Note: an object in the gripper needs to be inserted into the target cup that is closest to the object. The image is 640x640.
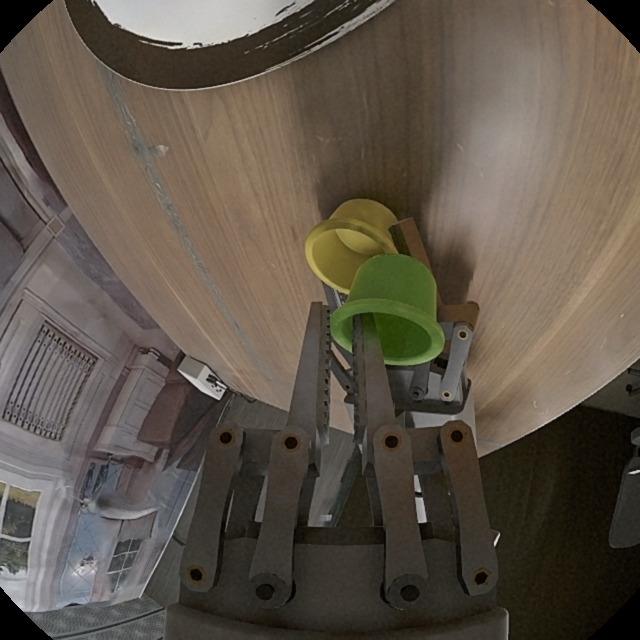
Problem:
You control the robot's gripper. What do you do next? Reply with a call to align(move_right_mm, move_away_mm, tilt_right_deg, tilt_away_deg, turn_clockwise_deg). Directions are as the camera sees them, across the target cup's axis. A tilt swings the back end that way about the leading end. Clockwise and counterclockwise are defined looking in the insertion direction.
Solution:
align(-25.3, 10.7, -5, -3, 0)

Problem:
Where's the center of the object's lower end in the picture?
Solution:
[396, 279]

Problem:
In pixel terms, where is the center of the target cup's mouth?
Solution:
[349, 263]

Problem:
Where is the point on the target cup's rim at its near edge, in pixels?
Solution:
[358, 232]

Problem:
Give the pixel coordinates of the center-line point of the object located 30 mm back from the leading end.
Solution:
[386, 331]

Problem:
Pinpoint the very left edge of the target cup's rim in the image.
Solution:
[311, 249]

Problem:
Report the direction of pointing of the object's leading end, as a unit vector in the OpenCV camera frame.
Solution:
[0.28, -0.83, 0.48]

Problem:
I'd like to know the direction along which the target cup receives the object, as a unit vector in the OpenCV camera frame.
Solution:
[0.37, -0.78, 0.51]

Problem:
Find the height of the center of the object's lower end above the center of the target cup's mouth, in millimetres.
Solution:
9.2 mm

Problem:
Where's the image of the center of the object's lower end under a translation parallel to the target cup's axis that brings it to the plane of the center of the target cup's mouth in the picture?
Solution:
[399, 267]
